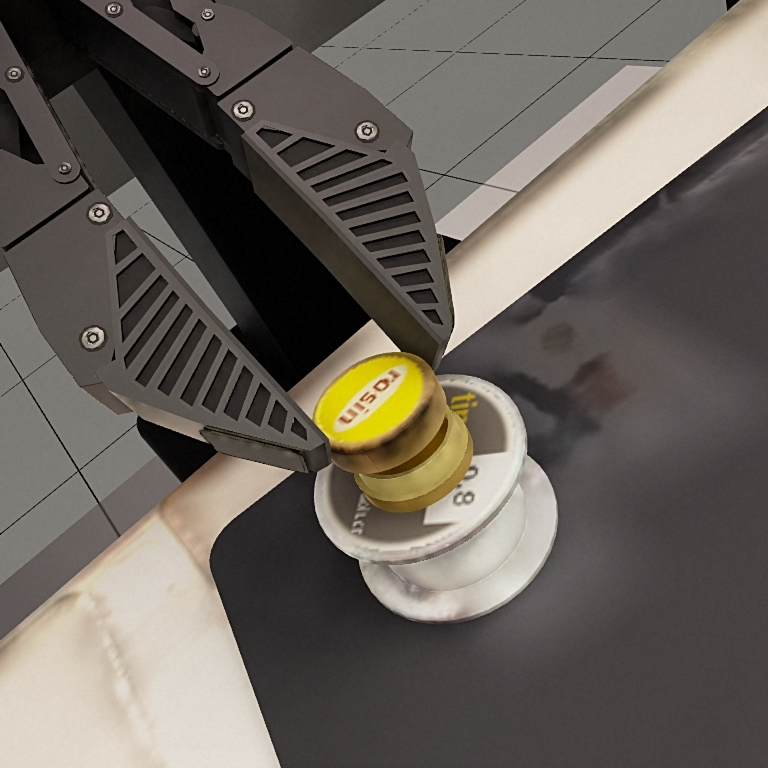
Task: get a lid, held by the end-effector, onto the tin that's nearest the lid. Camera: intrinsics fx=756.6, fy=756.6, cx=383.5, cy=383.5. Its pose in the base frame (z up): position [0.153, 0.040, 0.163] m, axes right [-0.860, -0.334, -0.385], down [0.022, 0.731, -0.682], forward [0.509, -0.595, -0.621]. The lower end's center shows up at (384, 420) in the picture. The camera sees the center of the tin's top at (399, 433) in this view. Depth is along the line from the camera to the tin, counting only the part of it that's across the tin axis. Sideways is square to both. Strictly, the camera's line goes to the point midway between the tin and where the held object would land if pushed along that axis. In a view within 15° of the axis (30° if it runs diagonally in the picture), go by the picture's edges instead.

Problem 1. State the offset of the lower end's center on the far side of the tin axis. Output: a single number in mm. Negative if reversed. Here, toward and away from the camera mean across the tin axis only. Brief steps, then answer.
Lower end at (384, 420), tin at (399, 433)
Gap along the axis ≈ 8.7 mm
Pushed straight on, it lands at (399, 444)
Its miss has a component of 9.2 px to the near side
Scale that way ≈ 2.87 px/mm
Offset = 9.2 / 2.87 = 3.2 mm
=> -3.2
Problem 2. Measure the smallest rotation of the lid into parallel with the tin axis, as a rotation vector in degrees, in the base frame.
[1, -1, 0]
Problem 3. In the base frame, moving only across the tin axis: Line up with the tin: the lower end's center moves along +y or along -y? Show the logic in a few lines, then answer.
Move right ≈ 1.4 mm, along [-0.74, -0.67, 0.00]
Move to the far side ≈ 3.2 mm, along [0.67, -0.74, 0.00]
y: 1.4 × -0.67 + 3.2 × -0.74 = -3.3 mm
=> -y
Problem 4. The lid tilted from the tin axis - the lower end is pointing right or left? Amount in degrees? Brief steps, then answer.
Lower end at (384, 420)
10 mm back along its center line: (366, 391)
If it were straight, that would be at (367, 390)
The difference has a component of 1.0 px left
At about 4.56 px/mm, that's 1.0 / 4.56 = 0.2 mm
Its top leans asin(0.2 / 10) = 1° that way, so its lower end points right
=> Right, 1°
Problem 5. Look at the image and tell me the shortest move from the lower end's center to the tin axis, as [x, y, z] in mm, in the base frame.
[1.1, -3.3, 0.0]
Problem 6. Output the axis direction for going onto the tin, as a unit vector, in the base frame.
[0.00, 0.00, -1.00]
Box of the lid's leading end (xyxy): [326, 372, 446, 473]
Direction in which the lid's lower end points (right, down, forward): [0.40, 0.67, 0.62]
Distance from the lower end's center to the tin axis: 3.5 mm
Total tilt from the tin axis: 1°
